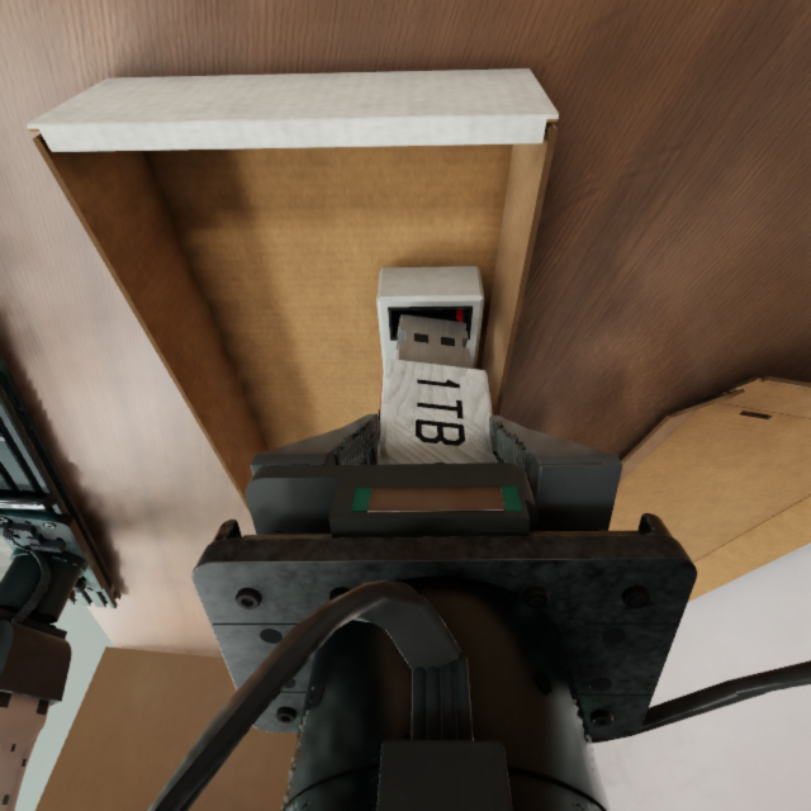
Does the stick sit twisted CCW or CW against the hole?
It sits twisted 10° CW.
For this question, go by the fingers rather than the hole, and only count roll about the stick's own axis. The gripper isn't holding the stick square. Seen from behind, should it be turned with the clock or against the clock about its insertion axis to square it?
It should be turned against the clock.
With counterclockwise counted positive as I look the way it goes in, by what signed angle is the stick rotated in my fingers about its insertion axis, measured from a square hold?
-12°
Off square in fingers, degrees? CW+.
+12°
